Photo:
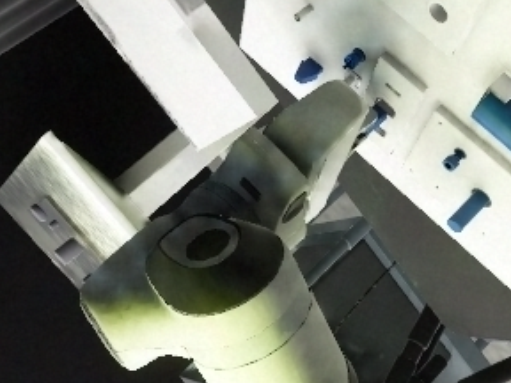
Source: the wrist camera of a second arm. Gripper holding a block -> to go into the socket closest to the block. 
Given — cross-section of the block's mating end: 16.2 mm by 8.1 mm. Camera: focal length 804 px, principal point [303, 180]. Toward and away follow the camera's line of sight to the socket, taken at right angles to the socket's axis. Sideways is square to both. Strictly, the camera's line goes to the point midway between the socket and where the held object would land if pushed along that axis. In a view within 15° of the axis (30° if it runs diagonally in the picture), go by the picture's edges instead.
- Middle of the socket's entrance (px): [385, 107]
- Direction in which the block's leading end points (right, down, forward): [0.71, -0.56, 0.42]
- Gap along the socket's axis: 6.0 mm
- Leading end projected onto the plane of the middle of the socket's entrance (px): [384, 107]
